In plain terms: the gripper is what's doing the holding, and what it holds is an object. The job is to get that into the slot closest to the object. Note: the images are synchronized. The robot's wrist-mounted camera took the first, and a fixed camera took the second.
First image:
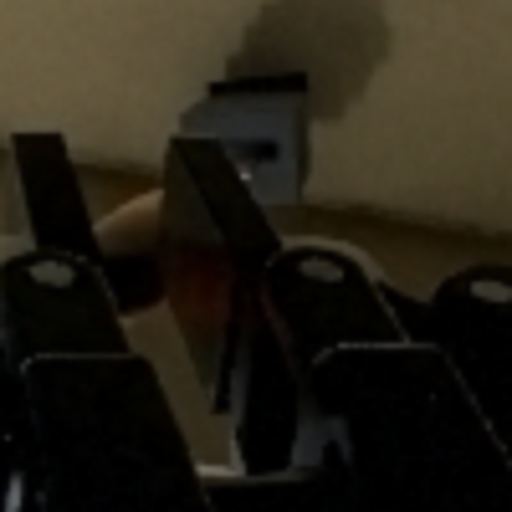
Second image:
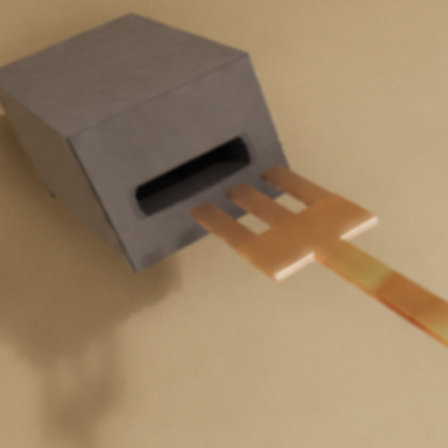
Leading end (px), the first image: [229, 162]
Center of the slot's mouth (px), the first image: [240, 151]
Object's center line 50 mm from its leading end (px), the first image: [198, 194]
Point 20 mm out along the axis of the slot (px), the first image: [231, 162]
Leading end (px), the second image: [234, 189]
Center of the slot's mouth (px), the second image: [194, 176]
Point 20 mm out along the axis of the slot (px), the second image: [249, 212]
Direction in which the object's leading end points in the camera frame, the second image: [-0.58, -0.36, 0.73]
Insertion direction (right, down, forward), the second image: [-0.57, -0.37, 0.74]
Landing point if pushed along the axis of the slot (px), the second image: [199, 167]
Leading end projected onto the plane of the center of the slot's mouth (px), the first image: [235, 154]
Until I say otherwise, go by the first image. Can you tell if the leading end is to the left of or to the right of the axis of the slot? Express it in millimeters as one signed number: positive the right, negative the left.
-1.2
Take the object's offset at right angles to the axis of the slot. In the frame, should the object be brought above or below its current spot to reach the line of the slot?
Above
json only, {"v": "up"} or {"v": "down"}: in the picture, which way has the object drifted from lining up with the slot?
{"v": "down"}
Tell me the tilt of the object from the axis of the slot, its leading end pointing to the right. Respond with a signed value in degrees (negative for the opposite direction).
1
